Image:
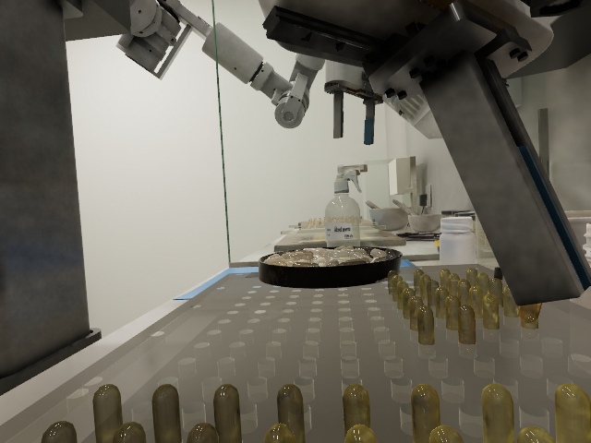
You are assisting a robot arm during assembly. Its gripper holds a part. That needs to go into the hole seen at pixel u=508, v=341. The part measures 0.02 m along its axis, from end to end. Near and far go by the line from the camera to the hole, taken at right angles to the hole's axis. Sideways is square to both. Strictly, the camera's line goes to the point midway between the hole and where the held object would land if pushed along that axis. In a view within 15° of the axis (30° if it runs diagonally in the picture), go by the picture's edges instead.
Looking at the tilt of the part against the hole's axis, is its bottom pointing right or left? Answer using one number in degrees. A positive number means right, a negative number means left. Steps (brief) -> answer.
Bottom at [526, 321]
10 mm back along its center line: [533, 297]
If it were straight, that would be at [525, 295]
The difference has a component of 7.2 px right
At about 3.25 px/mm, that's 7.2 / 3.25 = 2.2 mm
Its top leans asin(2.2 / 10) = 13° that way, so its bottom points left
=> -13
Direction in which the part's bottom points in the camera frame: [-0.08, 0.97, 0.24]
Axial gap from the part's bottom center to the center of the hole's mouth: 8.4 mm
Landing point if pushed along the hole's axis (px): [527, 344]
